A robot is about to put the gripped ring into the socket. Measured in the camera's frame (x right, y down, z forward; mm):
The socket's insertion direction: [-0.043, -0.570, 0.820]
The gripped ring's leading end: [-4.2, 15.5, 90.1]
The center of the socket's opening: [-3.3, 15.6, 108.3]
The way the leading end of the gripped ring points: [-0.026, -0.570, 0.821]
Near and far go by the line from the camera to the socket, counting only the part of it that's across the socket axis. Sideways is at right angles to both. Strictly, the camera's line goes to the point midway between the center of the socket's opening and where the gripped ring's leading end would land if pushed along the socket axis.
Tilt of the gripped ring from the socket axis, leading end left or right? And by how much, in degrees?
right, 1°

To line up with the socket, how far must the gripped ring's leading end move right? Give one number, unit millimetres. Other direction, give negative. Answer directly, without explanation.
2

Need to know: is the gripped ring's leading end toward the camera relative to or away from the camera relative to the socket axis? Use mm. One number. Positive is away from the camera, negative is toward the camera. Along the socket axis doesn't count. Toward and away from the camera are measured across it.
-11
